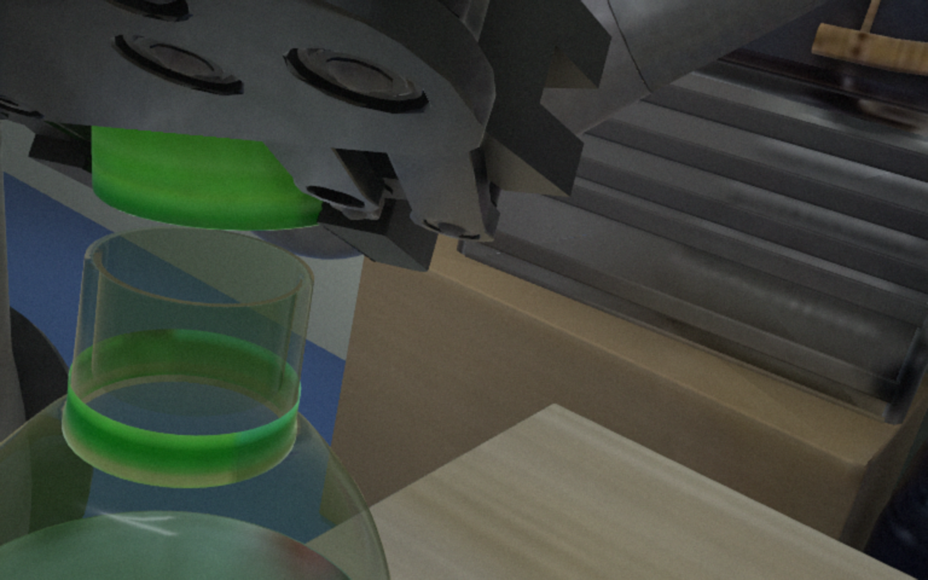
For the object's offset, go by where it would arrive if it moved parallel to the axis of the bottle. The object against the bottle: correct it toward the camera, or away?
toward the camera
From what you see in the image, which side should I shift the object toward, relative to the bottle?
The left
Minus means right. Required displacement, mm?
2.4 mm
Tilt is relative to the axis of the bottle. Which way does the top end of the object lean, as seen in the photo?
Left
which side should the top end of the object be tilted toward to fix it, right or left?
right
